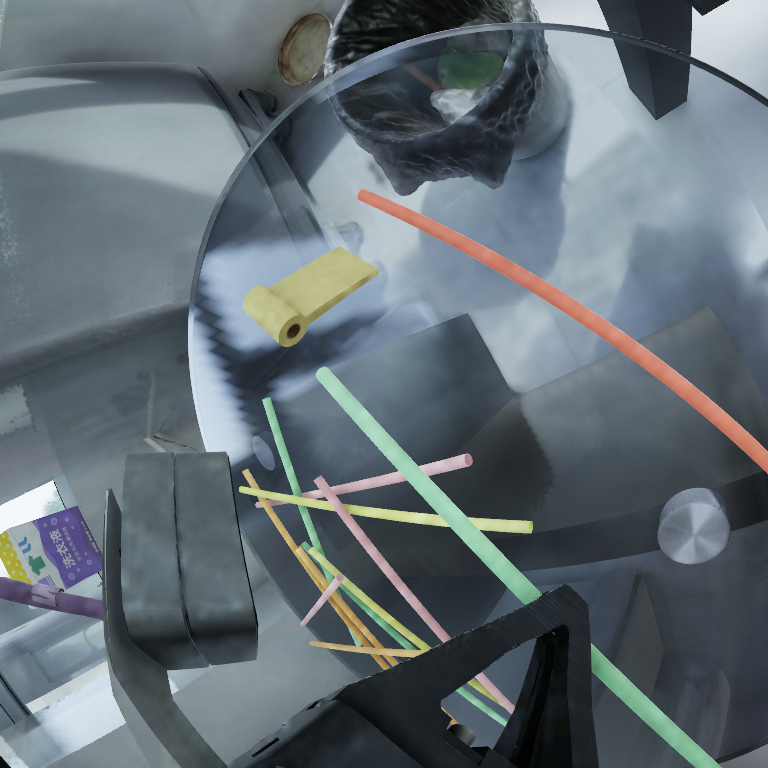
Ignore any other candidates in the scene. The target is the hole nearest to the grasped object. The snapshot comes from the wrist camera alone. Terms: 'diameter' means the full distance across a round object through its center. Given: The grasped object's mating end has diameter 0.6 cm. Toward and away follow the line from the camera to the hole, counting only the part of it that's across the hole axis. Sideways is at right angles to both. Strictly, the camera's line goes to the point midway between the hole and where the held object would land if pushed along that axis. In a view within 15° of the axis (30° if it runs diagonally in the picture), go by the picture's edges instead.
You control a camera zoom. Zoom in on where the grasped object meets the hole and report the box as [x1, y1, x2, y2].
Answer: [270, 290, 410, 430]
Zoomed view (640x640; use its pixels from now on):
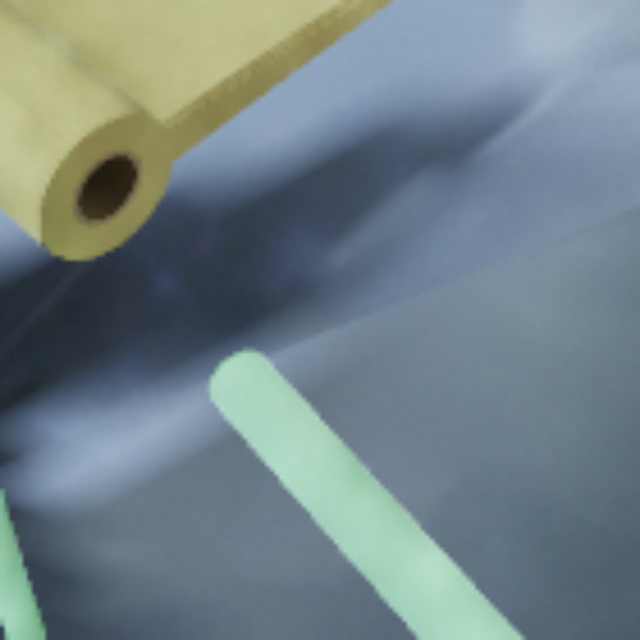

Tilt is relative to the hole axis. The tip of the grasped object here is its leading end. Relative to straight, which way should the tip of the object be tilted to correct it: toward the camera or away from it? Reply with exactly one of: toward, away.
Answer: toward

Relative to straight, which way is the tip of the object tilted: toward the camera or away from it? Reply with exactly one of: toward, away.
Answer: away

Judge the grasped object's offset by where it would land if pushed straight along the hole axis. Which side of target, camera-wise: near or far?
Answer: Far.

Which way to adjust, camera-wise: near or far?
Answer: Near.

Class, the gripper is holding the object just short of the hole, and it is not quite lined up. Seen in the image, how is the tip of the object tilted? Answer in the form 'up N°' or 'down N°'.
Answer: up 6°

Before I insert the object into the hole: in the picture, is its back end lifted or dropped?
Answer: Dropped
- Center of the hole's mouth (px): (107, 188)
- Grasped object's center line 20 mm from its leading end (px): (367, 523)
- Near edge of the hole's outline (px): (90, 173)
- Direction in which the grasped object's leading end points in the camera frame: [-0.62, -0.61, 0.49]
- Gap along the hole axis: 18 mm
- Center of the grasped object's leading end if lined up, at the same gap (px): (236, 296)
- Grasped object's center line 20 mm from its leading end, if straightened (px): (394, 512)
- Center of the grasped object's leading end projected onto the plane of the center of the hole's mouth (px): (113, 269)
